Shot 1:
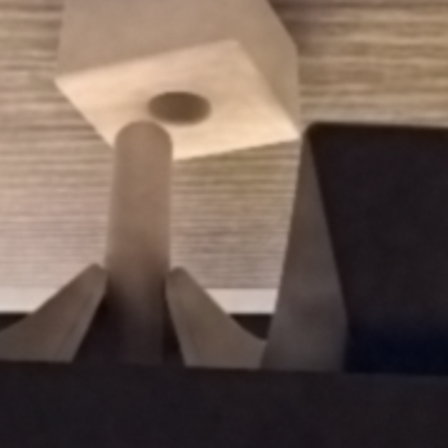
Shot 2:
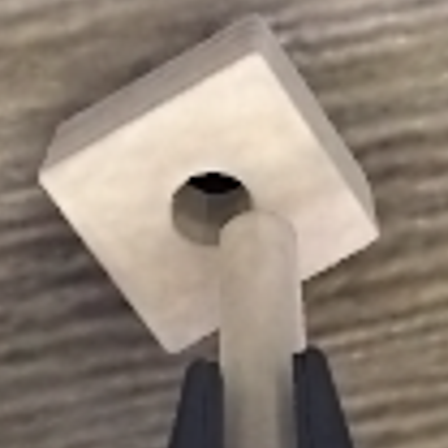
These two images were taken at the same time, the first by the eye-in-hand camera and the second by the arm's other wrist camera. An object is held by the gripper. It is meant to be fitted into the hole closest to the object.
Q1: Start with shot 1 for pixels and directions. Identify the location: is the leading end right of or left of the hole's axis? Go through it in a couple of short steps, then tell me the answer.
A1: Leading end at (143, 142), hole at (179, 110)
Gap along the axis ≈ 5.4 mm
Pushed straight in, it lands at (145, 106)
Its miss has a component of 34.2 px left
Scale that way ≈ 6.5 px/mm
Offset = 34.2 / 6.5 = 5.3 mm
=> Left

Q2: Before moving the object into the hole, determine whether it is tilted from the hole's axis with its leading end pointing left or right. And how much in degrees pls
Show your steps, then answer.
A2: Leading end at (143, 142)
30 mm back along its center line: (130, 347)
If it were straight, that would be at (127, 392)
The difference has a component of 2.2 px right
At about 8.12 px/mm, that's 2.2 / 8.12 = 0.3 mm
Its back end leans asin(0.3 / 30) = 1° that way, so its leading end points left
=> Left, 1 deg

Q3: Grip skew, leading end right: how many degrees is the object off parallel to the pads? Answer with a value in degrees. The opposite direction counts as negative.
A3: 0

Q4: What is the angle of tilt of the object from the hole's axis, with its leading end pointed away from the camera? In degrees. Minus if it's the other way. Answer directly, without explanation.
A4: 18
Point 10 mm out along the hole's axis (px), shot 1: (177, 180)
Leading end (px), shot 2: (258, 235)
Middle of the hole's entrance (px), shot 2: (212, 212)
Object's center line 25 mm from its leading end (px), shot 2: (266, 423)
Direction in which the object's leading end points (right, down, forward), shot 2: [-0.07, -0.60, 0.79]
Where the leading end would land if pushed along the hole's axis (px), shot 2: (257, 214)
